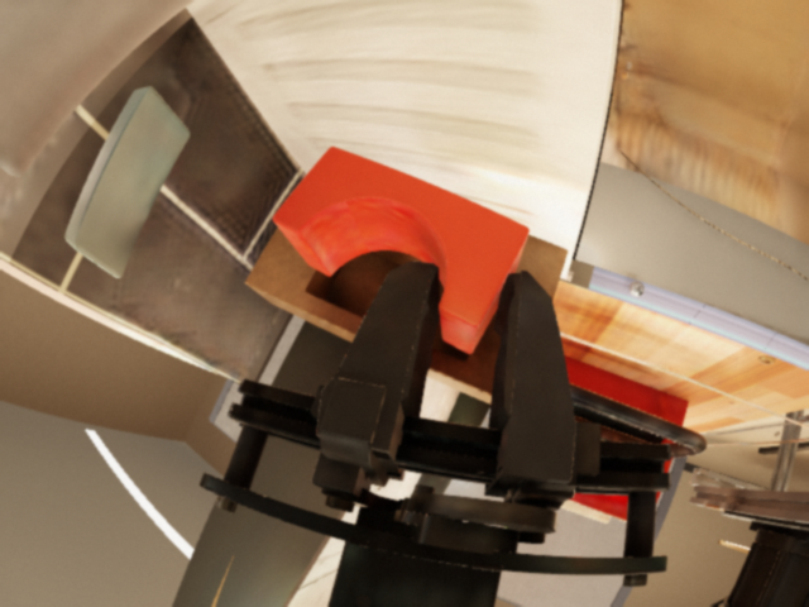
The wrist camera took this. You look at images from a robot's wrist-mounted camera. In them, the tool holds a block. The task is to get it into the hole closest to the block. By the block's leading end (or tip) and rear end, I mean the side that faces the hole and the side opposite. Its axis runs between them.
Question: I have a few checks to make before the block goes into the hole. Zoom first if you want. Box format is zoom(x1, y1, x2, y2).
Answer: zoom(170, 110, 580, 520)
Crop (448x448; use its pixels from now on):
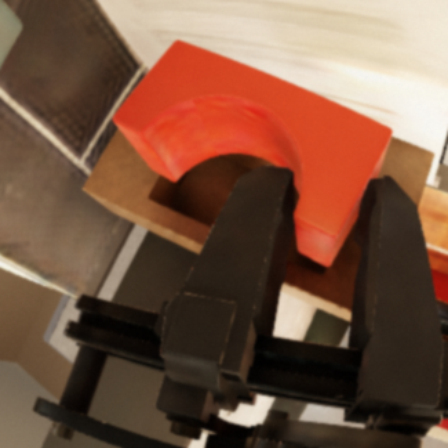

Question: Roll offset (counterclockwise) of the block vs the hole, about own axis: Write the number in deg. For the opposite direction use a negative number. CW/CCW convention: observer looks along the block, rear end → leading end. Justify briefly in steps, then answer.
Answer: Across its leading end, its midline runs from (232, 215) to (283, 136)
Matched to the hole, that would run from (237, 218) to (279, 134)
So it's rolled about 6° clockwise
Answer: -6

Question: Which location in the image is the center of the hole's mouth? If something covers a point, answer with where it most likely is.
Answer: (249, 194)

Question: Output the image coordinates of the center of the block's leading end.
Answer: (258, 174)

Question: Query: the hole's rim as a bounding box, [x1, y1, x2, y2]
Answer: [146, 125, 359, 276]

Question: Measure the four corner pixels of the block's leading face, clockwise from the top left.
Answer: (201, 99), (376, 182), (328, 269), (150, 169)

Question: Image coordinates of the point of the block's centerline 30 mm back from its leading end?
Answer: (243, 120)

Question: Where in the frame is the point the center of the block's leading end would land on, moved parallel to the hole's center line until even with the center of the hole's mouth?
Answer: (262, 188)

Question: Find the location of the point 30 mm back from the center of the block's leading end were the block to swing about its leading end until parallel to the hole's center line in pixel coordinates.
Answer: (243, 120)

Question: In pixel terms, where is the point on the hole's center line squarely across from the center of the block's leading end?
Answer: (244, 180)

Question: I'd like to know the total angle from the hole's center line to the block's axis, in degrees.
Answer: 0°

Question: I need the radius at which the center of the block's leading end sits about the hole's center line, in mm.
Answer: 4.4 mm
